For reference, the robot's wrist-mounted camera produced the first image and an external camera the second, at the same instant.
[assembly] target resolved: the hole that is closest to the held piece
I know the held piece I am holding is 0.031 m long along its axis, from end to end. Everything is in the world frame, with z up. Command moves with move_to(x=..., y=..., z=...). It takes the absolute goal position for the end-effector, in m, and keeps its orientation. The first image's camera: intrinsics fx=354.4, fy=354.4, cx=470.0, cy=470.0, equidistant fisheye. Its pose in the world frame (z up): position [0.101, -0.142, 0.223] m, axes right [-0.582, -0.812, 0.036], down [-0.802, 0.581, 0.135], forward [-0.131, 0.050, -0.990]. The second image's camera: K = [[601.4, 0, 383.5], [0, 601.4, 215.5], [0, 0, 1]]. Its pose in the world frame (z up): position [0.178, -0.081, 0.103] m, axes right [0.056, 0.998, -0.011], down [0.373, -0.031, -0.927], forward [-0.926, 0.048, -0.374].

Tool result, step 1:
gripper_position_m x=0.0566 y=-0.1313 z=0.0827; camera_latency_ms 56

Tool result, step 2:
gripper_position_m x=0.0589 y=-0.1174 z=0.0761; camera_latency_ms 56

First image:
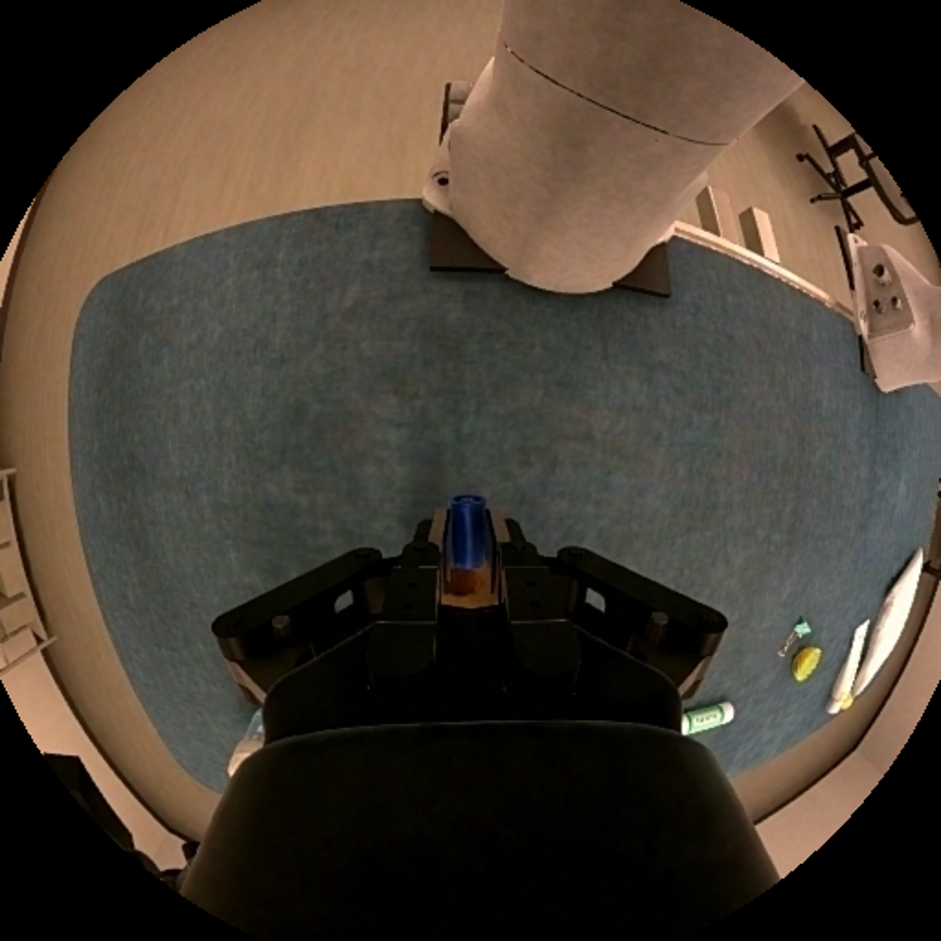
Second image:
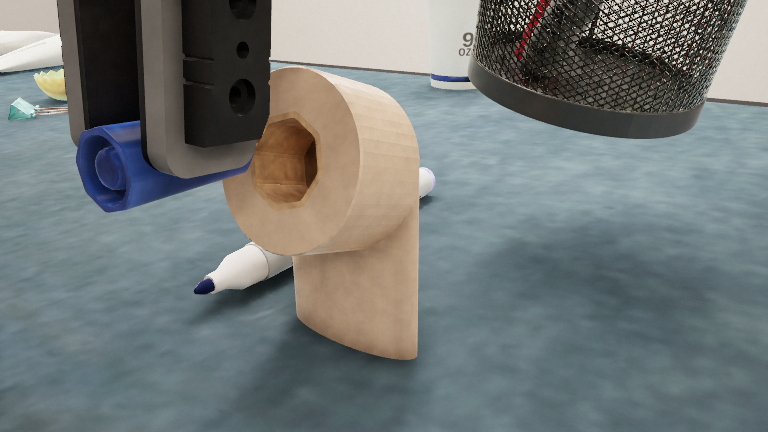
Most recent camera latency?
56 ms

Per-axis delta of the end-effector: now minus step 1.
x=0.0023 y=0.0139 z=-0.0066
